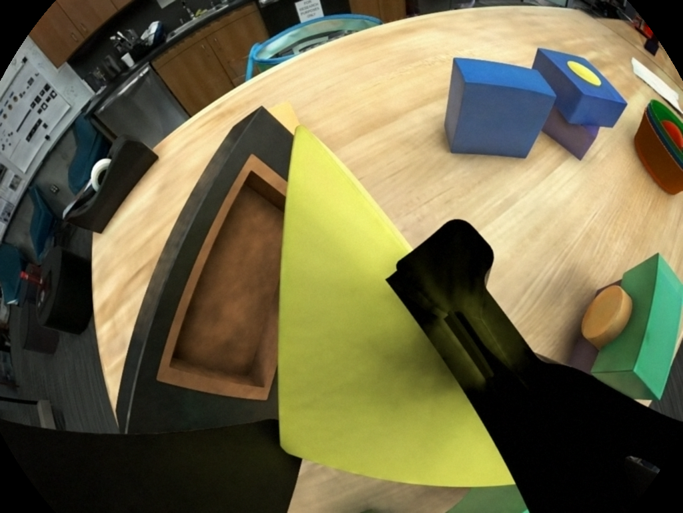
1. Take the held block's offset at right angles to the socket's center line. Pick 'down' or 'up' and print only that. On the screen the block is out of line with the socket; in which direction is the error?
up

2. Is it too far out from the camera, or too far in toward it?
Too far in toward the camera, 3.6 mm.

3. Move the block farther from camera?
Yes

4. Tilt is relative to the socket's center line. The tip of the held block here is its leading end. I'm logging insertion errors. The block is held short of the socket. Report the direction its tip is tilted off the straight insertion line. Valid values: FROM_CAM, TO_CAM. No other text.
TO_CAM

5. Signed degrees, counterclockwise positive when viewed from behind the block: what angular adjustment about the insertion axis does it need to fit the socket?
-28.0

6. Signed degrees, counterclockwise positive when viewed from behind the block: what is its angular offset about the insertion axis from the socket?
+28.0

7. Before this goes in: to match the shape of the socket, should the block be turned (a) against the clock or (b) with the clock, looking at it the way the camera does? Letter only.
b
